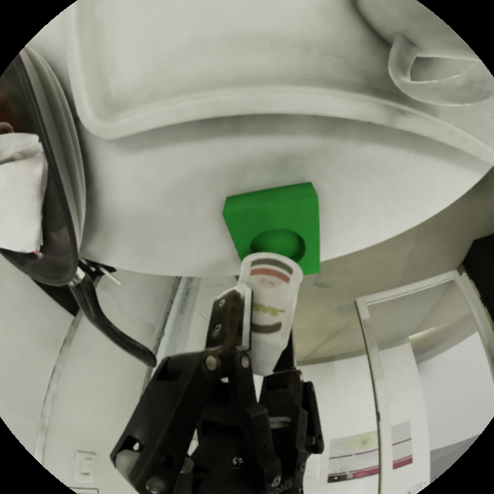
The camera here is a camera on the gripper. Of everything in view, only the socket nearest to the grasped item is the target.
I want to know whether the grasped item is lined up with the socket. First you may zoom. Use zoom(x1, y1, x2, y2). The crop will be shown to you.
zoom(170, 180, 410, 420)
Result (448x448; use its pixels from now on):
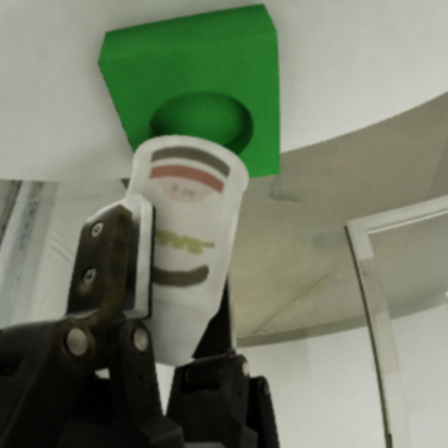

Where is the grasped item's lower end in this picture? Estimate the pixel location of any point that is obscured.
(191, 168)

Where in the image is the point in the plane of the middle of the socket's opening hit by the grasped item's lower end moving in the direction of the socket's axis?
(189, 124)

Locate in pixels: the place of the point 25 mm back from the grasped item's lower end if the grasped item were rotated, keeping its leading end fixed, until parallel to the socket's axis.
(192, 225)

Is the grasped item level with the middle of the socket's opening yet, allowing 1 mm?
No

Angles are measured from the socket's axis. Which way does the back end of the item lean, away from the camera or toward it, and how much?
Away from the camera, 8.6 degrees.

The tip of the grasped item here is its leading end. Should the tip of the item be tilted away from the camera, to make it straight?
Yes

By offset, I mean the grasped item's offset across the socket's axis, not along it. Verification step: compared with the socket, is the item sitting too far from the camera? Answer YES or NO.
NO

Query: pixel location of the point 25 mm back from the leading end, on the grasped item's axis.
(176, 229)

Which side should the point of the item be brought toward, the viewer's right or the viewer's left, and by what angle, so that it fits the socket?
The viewer's left, 13.3°

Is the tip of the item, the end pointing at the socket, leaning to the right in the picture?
Yes

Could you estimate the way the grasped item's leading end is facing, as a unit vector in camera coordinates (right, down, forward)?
[0.26, -0.78, 0.57]

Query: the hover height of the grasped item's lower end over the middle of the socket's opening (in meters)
0.024

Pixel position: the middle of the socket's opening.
(200, 132)

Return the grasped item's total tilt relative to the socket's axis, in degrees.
15.8
